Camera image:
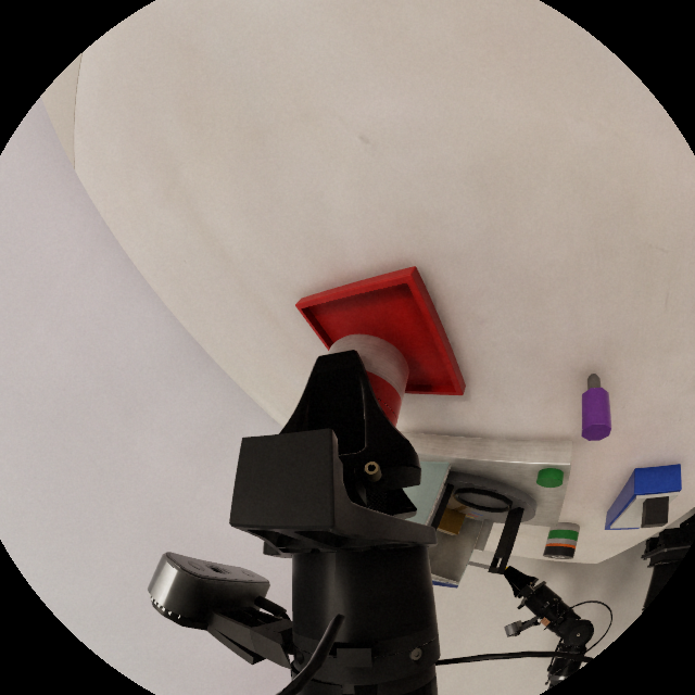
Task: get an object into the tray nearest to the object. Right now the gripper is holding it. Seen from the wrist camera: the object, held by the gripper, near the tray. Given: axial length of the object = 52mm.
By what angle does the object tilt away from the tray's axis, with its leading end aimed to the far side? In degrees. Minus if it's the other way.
6

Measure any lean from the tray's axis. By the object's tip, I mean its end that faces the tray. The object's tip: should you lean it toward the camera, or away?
toward

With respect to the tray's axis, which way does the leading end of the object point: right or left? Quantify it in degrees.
Left, 9°

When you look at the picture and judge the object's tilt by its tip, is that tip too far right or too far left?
The tip is too far left.

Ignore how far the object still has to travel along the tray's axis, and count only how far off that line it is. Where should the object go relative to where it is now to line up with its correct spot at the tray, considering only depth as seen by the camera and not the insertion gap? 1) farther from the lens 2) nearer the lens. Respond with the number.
2

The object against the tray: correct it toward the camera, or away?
toward the camera

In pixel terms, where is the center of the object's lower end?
(369, 362)

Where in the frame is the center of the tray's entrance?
(377, 349)

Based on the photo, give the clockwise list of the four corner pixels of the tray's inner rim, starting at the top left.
(300, 308), (407, 282), (456, 392), (359, 388)

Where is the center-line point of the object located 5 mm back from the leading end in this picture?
(367, 368)

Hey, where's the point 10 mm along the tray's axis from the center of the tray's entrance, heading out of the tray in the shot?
(370, 361)

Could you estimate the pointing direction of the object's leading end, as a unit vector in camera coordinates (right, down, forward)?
[0.31, -0.70, 0.64]

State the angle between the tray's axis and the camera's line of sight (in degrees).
53°

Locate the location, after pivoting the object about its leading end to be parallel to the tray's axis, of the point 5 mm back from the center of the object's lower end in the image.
(365, 368)

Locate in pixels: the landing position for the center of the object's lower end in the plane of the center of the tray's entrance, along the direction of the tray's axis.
(374, 353)

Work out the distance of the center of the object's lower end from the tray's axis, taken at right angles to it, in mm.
5.7 mm
